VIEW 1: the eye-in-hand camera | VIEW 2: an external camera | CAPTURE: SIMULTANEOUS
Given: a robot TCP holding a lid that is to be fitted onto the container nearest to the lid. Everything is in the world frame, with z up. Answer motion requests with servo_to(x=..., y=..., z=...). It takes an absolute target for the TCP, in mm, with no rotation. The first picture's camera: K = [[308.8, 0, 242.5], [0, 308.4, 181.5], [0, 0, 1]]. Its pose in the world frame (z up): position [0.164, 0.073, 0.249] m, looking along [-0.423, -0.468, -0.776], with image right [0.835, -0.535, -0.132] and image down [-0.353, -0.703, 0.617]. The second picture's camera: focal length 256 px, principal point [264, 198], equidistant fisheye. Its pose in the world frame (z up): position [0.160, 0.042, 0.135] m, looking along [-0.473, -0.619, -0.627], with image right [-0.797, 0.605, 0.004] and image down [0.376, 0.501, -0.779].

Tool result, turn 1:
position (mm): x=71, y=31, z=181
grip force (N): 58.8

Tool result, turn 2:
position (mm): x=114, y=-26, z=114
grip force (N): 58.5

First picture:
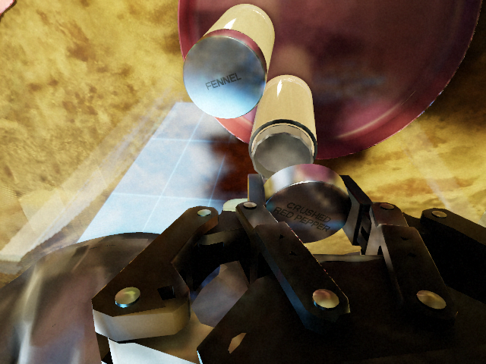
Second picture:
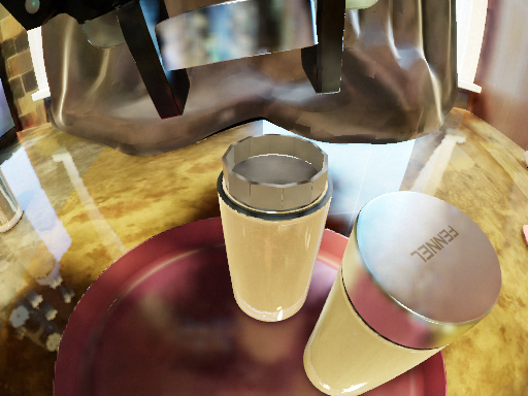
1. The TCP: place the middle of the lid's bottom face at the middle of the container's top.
servo_to(x=103, y=-22, z=78)
